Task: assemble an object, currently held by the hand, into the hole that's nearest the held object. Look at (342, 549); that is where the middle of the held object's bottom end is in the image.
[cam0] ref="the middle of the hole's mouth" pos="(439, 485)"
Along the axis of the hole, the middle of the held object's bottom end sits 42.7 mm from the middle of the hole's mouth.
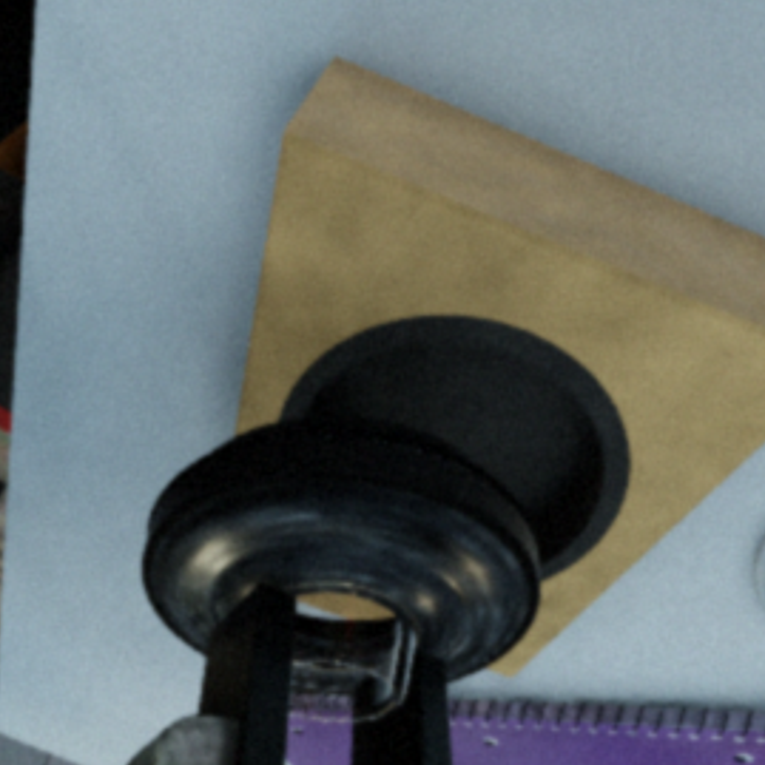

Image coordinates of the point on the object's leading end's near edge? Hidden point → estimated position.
(366, 417)

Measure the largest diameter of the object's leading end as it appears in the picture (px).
341

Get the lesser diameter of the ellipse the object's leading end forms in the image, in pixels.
217

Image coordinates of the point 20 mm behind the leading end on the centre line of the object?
(334, 631)

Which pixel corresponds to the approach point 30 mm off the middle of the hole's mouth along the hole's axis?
(420, 571)

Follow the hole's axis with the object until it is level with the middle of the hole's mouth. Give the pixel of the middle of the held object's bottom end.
(382, 420)

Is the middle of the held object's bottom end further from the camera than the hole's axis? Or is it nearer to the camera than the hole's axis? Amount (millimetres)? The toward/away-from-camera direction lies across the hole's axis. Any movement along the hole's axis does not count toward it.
15 mm nearer

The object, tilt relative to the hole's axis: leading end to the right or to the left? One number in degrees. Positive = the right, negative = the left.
-10

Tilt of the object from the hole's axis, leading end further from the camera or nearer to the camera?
Nearer

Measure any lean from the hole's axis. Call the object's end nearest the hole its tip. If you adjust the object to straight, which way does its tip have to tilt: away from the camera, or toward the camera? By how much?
Away from the camera, 4 degrees
